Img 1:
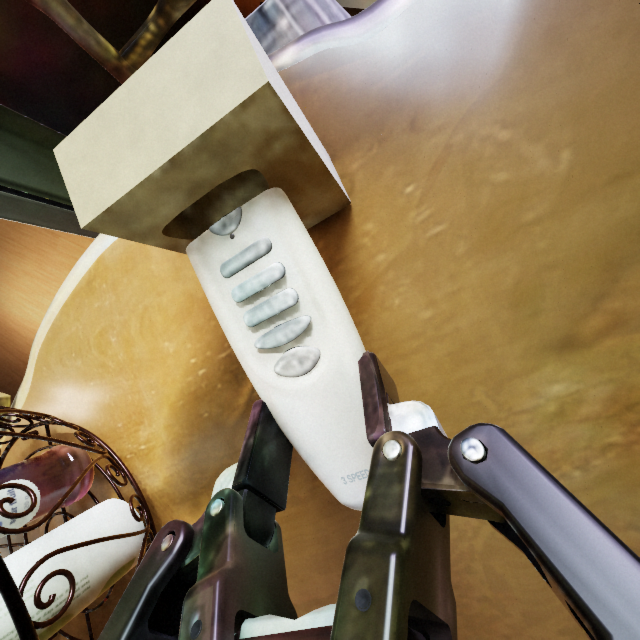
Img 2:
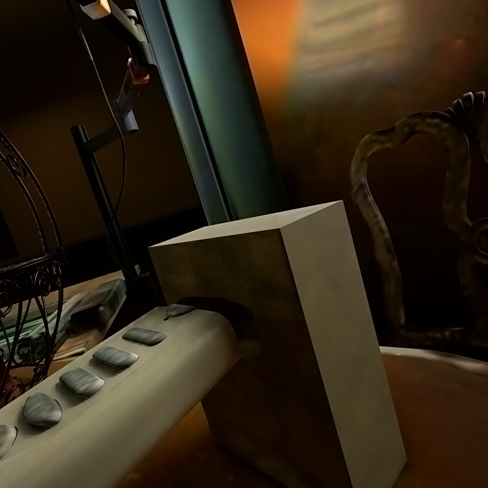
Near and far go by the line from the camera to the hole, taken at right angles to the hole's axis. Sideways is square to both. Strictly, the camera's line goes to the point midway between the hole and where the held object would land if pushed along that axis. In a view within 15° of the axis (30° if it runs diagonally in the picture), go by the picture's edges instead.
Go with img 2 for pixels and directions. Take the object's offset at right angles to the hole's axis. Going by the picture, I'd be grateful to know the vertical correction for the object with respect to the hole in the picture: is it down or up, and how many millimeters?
Down, 2.7 mm
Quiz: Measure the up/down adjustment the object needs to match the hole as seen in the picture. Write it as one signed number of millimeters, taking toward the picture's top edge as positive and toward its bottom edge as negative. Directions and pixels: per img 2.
-2.7 mm
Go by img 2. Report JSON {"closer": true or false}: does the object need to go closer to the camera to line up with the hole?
{"closer": false}
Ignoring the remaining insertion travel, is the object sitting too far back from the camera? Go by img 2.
No.
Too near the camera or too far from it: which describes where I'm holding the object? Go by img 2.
Too near the camera.
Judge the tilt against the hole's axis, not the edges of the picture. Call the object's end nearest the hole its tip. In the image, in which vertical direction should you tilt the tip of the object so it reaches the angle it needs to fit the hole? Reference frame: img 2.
Down
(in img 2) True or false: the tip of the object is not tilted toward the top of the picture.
False
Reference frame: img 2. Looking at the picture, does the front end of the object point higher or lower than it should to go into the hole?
higher
